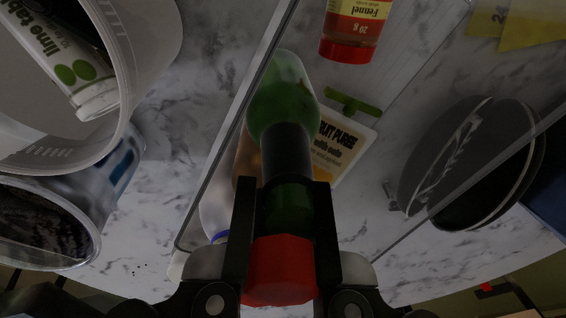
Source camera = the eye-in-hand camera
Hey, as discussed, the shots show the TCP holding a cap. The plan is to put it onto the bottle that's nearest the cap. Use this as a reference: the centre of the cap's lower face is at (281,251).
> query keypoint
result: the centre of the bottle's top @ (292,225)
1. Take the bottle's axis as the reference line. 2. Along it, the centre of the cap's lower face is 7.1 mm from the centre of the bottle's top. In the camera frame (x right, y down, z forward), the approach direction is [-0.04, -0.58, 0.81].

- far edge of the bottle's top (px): (293,242)
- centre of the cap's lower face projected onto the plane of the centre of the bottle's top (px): (280,234)
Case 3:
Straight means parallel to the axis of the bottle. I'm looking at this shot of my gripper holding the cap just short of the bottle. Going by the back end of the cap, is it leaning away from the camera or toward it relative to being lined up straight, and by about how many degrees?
Away from the camera, 8°
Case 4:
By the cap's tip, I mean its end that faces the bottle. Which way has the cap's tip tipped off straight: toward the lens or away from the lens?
Toward the lens, by 8°.
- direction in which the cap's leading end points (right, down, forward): [-0.01, -0.68, 0.73]
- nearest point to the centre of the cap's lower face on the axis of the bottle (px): (293,241)
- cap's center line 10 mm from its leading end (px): (281,280)
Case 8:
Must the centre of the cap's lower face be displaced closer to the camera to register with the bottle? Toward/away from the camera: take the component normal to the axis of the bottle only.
yes
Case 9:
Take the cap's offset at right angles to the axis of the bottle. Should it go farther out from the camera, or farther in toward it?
Farther in toward the camera, 4.9 mm.
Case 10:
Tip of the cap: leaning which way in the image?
Right
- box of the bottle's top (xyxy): [265, 205, 319, 241]
